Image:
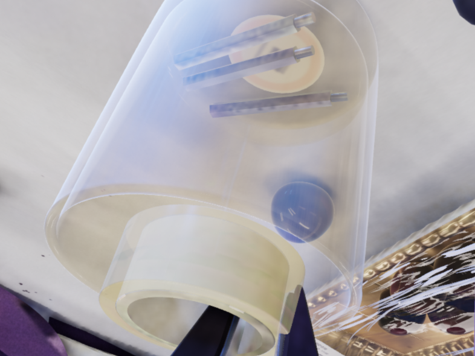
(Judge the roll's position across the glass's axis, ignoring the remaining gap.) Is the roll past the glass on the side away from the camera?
No

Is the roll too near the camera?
Yes

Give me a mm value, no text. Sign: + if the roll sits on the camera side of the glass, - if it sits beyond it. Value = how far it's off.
16.8

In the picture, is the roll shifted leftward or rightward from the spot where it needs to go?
It's shifted rightward.

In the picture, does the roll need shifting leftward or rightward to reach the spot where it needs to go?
It needs shifting leftward.
